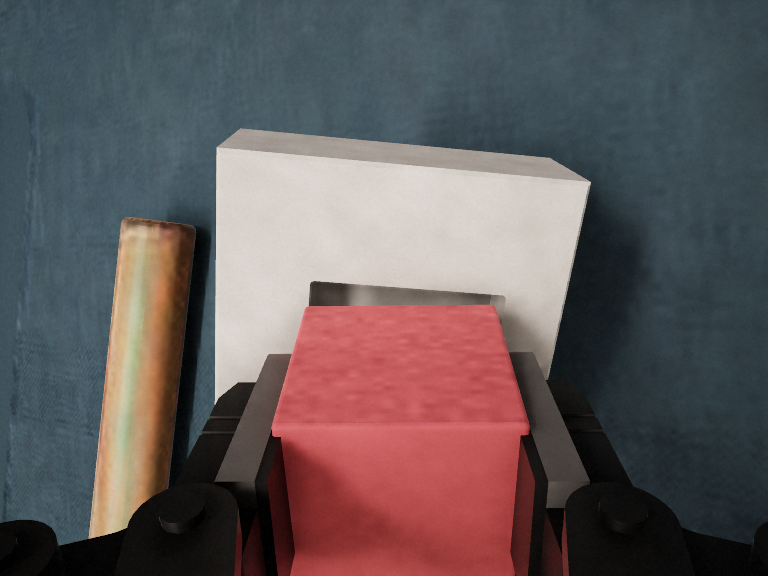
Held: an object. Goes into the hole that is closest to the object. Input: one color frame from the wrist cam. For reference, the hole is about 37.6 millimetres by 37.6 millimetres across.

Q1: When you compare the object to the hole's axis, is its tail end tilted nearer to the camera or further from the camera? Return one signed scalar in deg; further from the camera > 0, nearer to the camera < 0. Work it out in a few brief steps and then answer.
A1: Leading end at (400, 383)
30 mm back along its center line: (401, 495)
If it were straight, that would be at (415, 482)
The difference has a component of 12.5 px further from the camera
At about 5.32 px/mm, that's 12.5 / 5.32 = 2.3 mm
Its tail end leans asin(2.3 / 30) = 4° that way, so its leading end points nearer to the camera
Answer: 4

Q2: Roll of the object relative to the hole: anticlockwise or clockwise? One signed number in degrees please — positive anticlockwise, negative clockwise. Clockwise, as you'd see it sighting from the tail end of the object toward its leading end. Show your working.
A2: Across its leading end, its midline runs from (311, 383) to (490, 382)
Matched to the hole, that would run from (311, 374) to (489, 392)
So it's rolled about 7° anticlockwise
Answer: 7
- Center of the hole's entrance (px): (398, 375)
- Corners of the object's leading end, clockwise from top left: (304, 305), (495, 303), (485, 453), (317, 453)
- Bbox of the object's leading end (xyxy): [304, 303, 495, 453]
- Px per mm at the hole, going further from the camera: 4.4
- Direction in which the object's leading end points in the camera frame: [0.02, -0.44, 0.90]
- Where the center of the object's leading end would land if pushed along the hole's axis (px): (399, 376)
